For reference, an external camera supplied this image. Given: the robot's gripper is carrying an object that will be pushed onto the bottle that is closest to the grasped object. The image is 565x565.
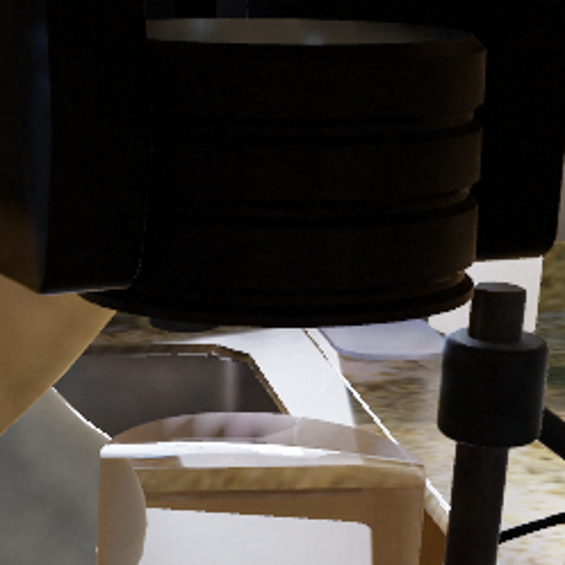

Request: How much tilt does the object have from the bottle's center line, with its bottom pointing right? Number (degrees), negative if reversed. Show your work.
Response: Bottom at [271, 289]
10 mm back along its center line: [274, 154]
If it were straight, that would be at [279, 155]
The difference has a component of 4.9 px left
At about 13.74 px/mm, that's 4.9 / 13.74 = 0.4 mm
Its rear end leans asin(0.4 / 10) = 2° that way, so its bottom points right
=> 2
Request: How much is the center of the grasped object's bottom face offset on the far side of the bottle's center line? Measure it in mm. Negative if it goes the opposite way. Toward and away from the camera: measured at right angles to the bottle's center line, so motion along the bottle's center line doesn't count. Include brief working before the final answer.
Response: Bottom at [271, 289], bottle at [262, 463]
Gap along the axis ≈ 13.8 mm
Pushed straight on, it lands at [260, 463]
Its miss has a component of 0.2 px to the near side
Scale that way ≈ 4.34 px/mm
Offset = 0.2 / 4.34 = 0.0 mm
=> 0.0
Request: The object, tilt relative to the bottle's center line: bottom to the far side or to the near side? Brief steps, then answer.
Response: If it were straight, the object would be seen about 75° from end-on
It's seen about 79° from end-on
Its rear end leans 79 - 75 = 4° to the far side, so its bottom points to the near side
=> near side
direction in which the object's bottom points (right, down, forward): [-0.01, 0.96, 0.27]
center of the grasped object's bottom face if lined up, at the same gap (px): [273, 289]
